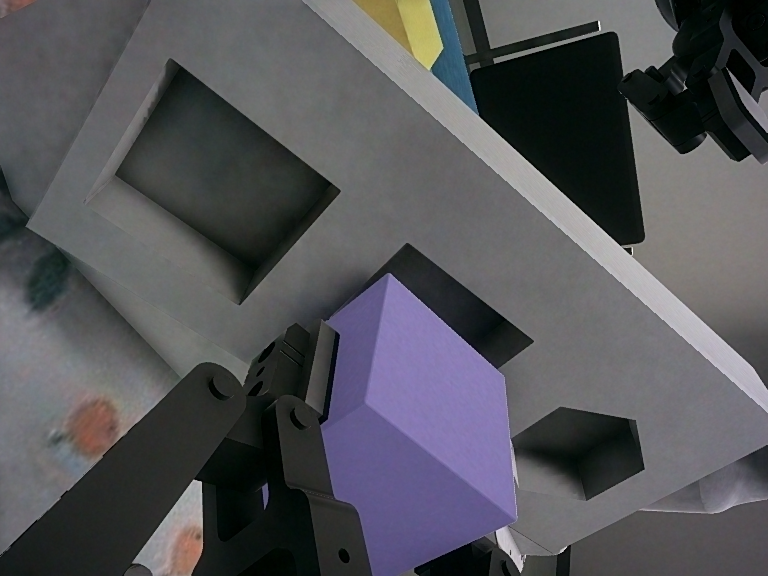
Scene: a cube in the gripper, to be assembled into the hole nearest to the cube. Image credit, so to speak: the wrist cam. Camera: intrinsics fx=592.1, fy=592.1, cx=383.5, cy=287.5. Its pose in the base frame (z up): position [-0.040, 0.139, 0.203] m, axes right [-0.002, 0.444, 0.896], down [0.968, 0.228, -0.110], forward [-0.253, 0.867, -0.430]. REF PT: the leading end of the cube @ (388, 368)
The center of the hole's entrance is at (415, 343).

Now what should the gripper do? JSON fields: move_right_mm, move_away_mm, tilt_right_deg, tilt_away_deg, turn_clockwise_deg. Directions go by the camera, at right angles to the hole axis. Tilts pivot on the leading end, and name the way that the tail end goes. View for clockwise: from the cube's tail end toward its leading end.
{"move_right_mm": 7.5, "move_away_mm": -7.4, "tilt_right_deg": 2, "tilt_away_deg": 0, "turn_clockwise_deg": -5}
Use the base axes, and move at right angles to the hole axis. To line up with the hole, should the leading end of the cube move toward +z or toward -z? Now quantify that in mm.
9.5 mm +z
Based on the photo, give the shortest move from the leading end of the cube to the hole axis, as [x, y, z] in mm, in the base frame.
[-4.3, -1.8, 9.5]
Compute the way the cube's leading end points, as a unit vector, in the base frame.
[-0.75, 0.64, -0.20]
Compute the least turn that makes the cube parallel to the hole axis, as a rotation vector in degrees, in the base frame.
[-1, -1, 1]
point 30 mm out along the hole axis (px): (411, 416)
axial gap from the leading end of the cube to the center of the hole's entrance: 3.7 mm
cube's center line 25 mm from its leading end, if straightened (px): (383, 430)
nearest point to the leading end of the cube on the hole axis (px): (414, 351)
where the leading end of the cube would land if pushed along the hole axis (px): (389, 360)
